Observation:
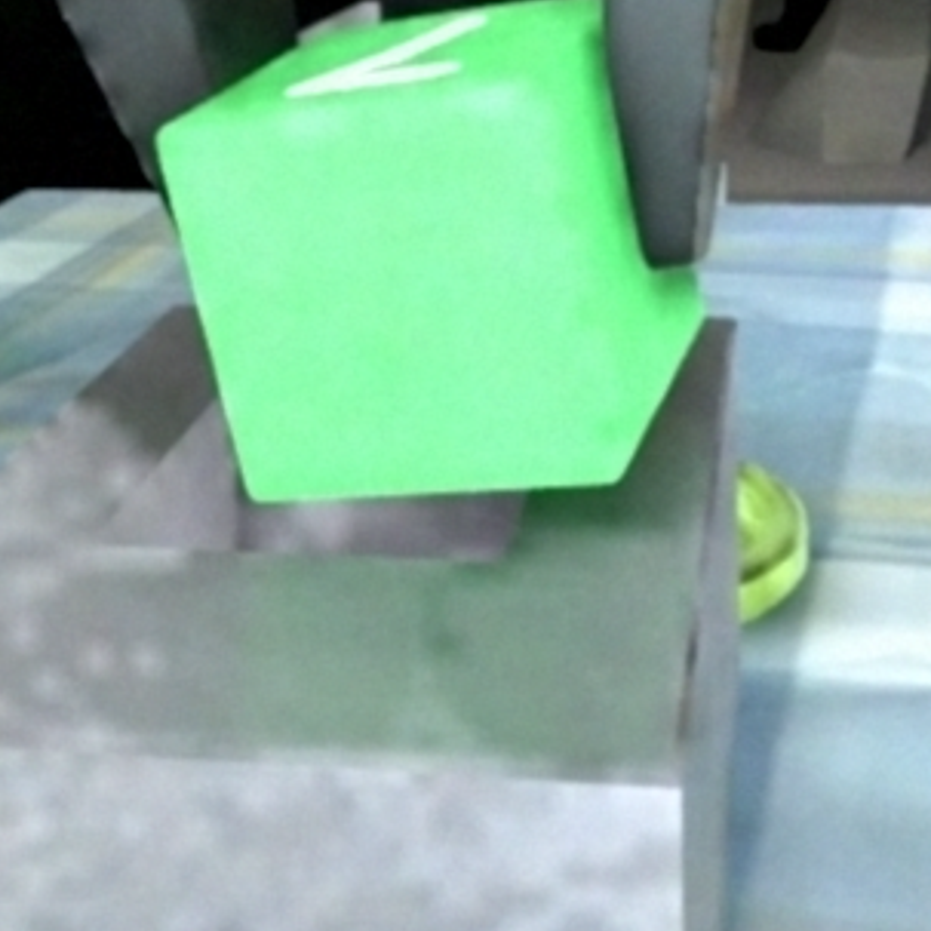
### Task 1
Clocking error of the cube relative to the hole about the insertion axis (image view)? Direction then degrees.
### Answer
CW 9 deg

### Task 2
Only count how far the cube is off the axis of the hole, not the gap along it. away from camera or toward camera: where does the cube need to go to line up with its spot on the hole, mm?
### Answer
away from camera, 3.4 mm

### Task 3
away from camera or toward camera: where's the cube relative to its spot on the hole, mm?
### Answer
toward camera, 3.4 mm

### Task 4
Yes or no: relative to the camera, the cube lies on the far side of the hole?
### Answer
No

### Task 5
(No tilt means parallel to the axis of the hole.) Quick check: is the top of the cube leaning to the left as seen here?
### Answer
Yes.

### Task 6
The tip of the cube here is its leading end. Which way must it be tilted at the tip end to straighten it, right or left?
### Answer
left

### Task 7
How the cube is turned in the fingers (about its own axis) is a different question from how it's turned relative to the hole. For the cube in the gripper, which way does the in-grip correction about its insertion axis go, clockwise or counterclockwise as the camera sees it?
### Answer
counterclockwise

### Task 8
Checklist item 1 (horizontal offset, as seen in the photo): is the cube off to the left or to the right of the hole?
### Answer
Right
